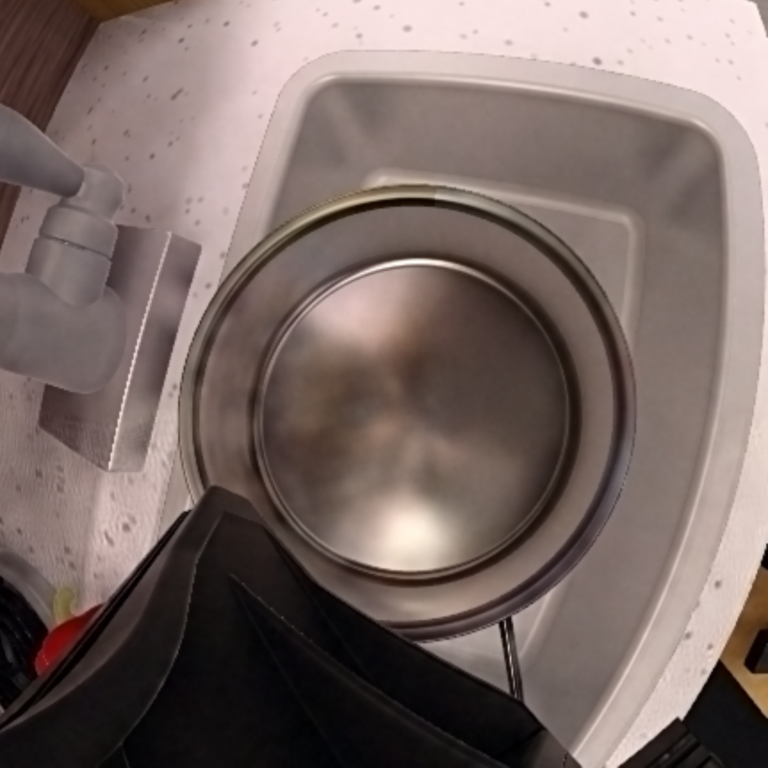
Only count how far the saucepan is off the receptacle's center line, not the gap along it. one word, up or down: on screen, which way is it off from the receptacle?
up
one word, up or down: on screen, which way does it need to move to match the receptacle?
down
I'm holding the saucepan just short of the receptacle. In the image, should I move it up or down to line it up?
down
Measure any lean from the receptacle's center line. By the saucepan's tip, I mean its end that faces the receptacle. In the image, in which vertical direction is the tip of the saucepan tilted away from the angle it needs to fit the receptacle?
Down
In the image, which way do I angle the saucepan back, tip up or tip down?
Tip up
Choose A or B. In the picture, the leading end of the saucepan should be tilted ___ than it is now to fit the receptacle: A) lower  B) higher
B
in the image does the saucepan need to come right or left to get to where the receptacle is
right
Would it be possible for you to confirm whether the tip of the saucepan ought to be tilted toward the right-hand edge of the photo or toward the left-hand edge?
It ought to be tilted toward the right-hand edge.
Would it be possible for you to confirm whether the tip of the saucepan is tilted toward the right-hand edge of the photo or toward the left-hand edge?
It is tilted toward the left-hand edge.
